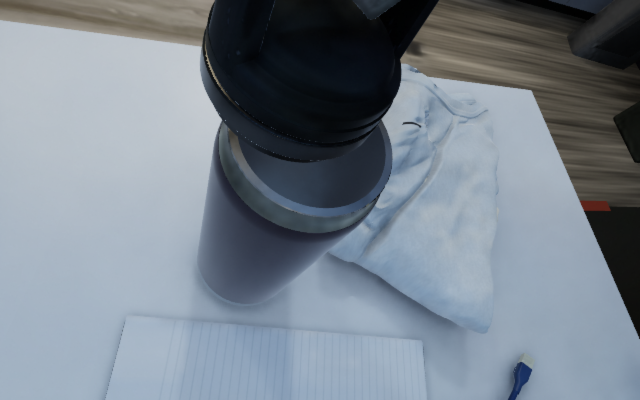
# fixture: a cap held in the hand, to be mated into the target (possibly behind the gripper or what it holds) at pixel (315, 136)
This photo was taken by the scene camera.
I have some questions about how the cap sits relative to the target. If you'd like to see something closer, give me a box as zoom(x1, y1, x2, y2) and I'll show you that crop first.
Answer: zoom(100, 0, 430, 330)
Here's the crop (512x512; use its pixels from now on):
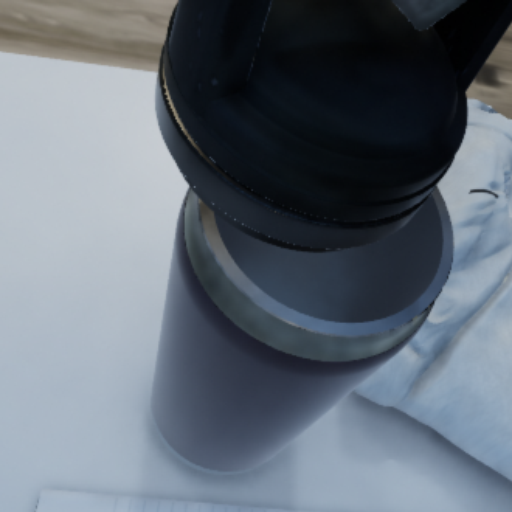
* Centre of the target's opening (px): [335, 211]
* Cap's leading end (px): [293, 145]
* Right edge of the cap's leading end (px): [399, 203]
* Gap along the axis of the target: 7.1 mm
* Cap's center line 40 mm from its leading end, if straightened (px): [338, 32]
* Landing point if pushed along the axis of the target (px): [287, 161]
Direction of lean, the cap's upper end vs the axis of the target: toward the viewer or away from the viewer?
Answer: Away
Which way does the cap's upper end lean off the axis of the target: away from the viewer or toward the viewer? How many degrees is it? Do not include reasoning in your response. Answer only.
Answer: Away, 3 degrees
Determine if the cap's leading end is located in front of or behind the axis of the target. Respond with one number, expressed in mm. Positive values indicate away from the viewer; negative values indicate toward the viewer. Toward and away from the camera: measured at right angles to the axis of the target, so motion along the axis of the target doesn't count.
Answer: 8.8
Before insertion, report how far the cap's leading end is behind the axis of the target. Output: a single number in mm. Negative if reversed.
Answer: 8.8
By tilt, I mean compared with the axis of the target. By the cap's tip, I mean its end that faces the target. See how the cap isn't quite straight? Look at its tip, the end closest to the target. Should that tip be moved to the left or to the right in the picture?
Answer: Right
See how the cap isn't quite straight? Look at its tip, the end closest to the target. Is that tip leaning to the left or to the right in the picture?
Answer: Left
